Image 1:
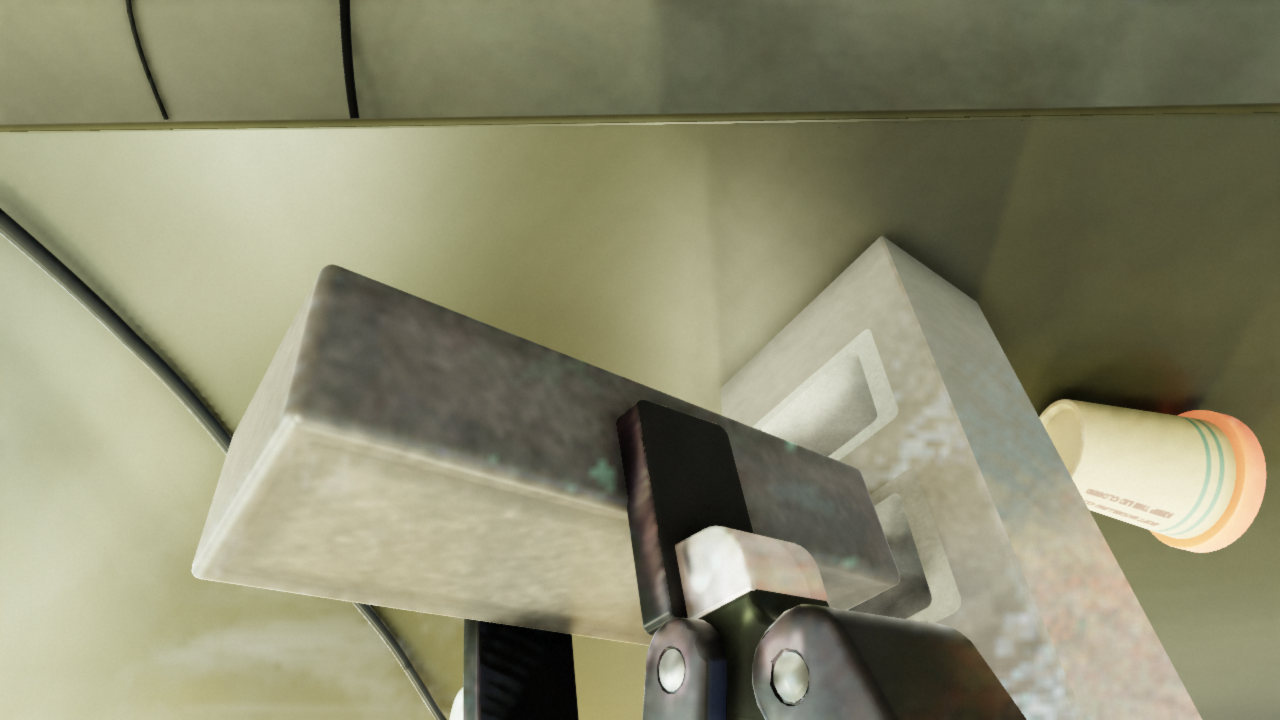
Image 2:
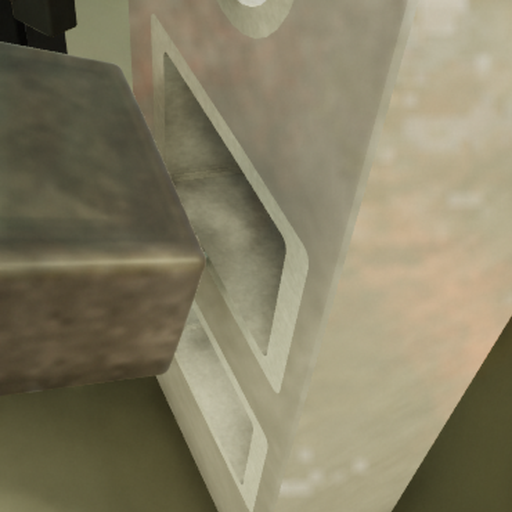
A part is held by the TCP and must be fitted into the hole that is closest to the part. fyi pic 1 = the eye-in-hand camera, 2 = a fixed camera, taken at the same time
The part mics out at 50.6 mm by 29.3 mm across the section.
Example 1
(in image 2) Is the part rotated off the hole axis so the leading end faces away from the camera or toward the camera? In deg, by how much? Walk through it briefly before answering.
If it were straight, the part would be seen about 78° from end-on
It's seen about 71° from end-on
Its tail end leans 78 - 71 = 7° toward the camera, so its leading end points away from the camera
Answer: 7° away
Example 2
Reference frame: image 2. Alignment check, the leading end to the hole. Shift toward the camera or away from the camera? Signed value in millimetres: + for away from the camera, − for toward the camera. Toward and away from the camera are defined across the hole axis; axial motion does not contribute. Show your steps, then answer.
Image 2: leading end at [146, 216], hole at [215, 204]
Image 1: leading end at [802, 567], hole at [834, 591]
Let g be the gap along the axis, d the offset away from image 2's camera, and s the offset downward in image 2
s ≈ 0.2 mm
In image 2 it looks 11.8 mm out along the axis: 0.95 g + 0.3 d = 11.8
In image 1 it looks -2.1 mm across the axis (down is positive): -1.0 d - 0.06 s = -2.1
Solving: g = 11.8 mm, d = 2.1 mm
Answer: -2.1
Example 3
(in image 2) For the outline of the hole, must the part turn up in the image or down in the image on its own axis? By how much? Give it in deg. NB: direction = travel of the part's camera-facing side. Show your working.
Across its leading end, its midline runs from [131, 273] to [164, 150]
Matched to the hole, that would run from [131, 274] to [164, 149]
So it's rolled about 1° down in the image
Answer: 1° up
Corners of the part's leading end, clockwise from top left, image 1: [722, 554], [862, 466], [906, 583], [745, 662]
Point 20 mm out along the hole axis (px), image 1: [772, 563]
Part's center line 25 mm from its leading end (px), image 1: [727, 547]
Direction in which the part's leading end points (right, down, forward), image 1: [0.79, 0.33, 0.52]
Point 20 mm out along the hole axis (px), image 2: [97, 223]
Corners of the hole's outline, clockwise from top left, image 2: [163, 46], [287, 242], [266, 360], [165, 178]
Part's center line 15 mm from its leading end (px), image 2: [49, 213]
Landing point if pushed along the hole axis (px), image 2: [211, 206]
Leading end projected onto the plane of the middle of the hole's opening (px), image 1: [837, 583]
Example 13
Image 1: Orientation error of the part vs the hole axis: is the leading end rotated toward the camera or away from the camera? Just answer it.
Away
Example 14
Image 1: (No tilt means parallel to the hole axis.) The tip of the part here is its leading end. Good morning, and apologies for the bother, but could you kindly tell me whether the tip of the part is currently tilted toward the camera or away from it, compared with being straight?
Away
